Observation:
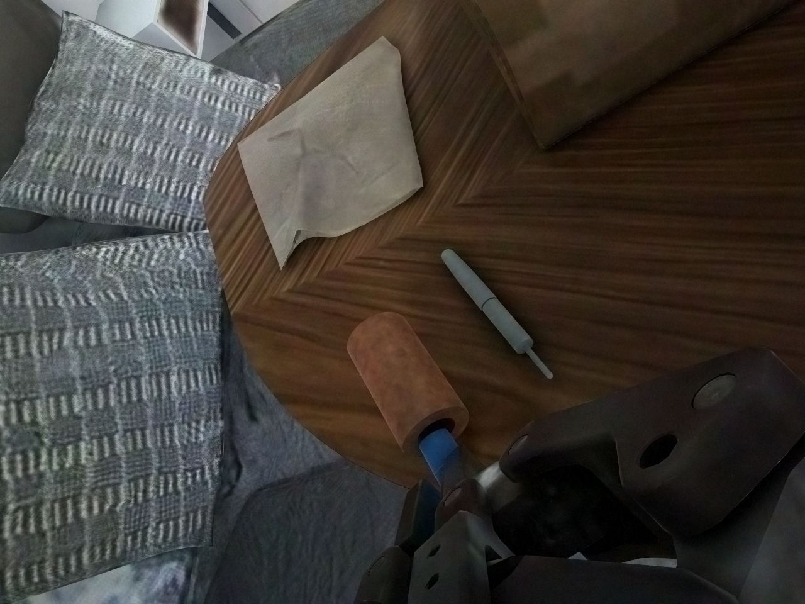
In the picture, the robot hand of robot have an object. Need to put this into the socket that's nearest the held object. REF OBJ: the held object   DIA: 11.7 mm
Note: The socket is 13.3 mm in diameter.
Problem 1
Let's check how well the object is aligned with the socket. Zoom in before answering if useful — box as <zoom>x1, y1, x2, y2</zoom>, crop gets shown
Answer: <zoom>380, 380, 480, 480</zoom>
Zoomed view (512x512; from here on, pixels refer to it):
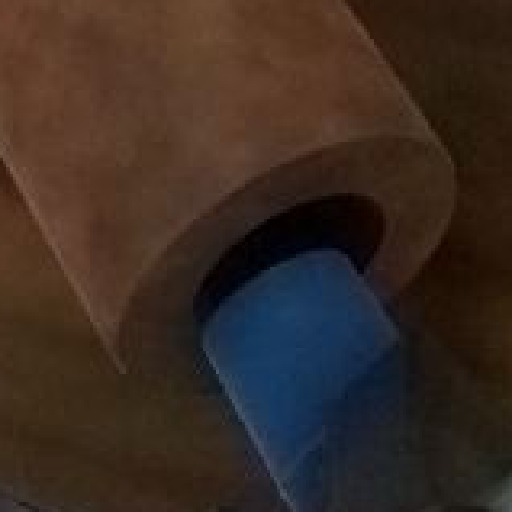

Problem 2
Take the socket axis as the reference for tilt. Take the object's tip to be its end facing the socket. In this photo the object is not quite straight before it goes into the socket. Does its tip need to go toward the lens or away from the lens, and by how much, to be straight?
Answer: Away from the lens, 7°
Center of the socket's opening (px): x=289, y=269
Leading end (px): x=274, y=299
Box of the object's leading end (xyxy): [199, 246, 347, 351]
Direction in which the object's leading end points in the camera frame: [-0.47, -0.69, 0.55]
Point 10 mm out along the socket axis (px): x=371, y=401
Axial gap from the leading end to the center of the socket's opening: 1.2 mm
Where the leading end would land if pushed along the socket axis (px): x=265, y=284
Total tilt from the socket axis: 7°
